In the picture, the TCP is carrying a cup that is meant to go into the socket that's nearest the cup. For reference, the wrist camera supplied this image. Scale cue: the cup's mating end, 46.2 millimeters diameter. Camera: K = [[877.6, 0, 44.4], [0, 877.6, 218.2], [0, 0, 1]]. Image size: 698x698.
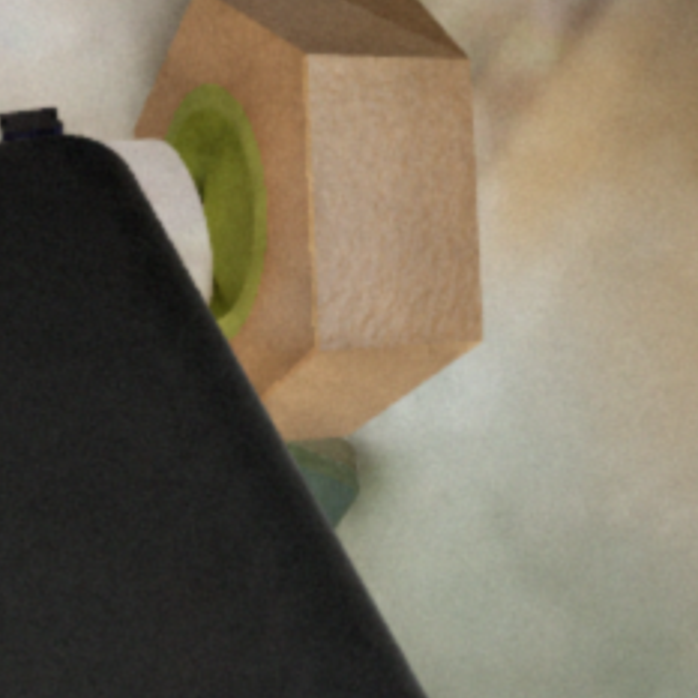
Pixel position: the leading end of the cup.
[172, 232]
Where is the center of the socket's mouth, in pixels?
[203, 214]
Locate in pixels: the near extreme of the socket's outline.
[254, 212]
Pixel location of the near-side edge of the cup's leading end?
[210, 233]
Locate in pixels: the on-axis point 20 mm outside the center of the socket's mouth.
[123, 215]
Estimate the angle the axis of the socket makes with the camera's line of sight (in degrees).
65.7 degrees
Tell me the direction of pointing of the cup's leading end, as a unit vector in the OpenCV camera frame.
[0.96, -0.19, 0.21]
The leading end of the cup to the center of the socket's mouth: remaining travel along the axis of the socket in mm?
9 mm
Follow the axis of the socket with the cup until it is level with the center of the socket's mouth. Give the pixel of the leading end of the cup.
[209, 231]
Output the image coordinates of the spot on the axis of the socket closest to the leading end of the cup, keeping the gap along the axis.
[167, 215]
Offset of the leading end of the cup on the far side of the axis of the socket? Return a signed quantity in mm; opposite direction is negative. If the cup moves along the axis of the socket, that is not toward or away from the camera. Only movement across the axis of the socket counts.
-3
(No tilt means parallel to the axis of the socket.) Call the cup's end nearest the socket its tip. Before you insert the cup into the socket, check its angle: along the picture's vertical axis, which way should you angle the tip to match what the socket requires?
Down
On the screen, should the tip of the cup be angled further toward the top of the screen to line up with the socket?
No
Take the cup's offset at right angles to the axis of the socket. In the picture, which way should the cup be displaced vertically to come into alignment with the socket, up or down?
Up
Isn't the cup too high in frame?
No
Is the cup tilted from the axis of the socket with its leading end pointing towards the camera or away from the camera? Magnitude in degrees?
Towards, 2.0 degrees
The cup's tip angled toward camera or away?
toward
